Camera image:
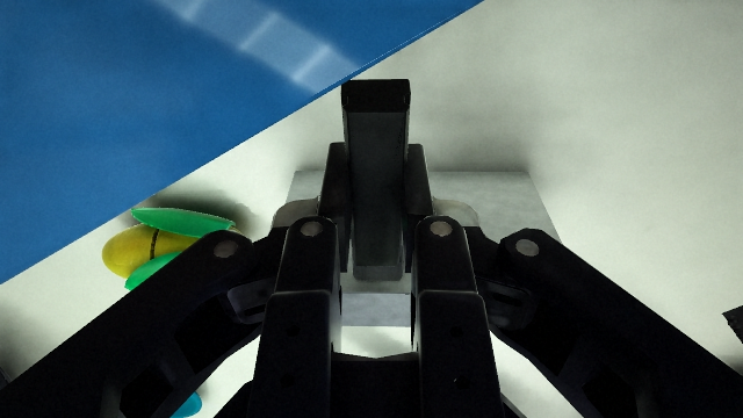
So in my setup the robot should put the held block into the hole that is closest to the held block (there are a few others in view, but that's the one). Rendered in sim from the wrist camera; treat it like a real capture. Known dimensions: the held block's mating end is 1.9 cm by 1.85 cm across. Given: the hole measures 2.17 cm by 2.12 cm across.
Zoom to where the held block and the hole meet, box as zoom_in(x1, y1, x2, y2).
zoom_in(190, 20, 530, 360)
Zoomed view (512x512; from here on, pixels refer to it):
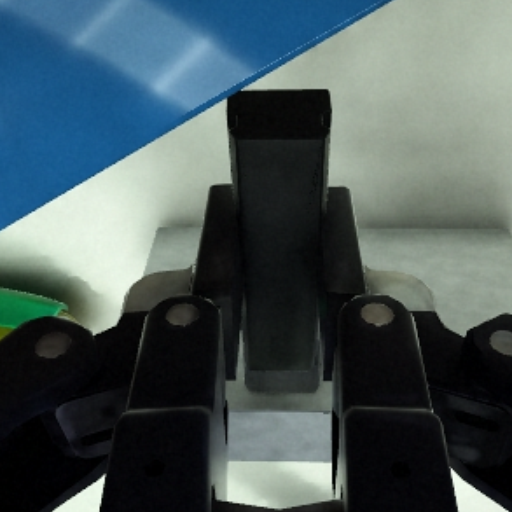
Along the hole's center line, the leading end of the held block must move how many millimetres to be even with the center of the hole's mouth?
14 mm
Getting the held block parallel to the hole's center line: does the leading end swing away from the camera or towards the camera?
towards
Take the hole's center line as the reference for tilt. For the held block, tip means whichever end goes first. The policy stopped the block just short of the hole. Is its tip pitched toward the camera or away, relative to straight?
Its tip is pitched away from the camera.
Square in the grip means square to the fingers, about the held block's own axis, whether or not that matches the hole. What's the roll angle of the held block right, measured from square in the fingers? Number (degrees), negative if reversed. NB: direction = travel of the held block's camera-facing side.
0
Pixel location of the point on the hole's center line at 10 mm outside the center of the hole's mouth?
(281, 337)
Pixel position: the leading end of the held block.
(278, 343)
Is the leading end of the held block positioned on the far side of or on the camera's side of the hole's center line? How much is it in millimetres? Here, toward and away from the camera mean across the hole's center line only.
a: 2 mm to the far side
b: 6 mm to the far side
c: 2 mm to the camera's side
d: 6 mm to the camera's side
d
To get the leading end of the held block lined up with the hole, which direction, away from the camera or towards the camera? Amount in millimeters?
away, 6 mm
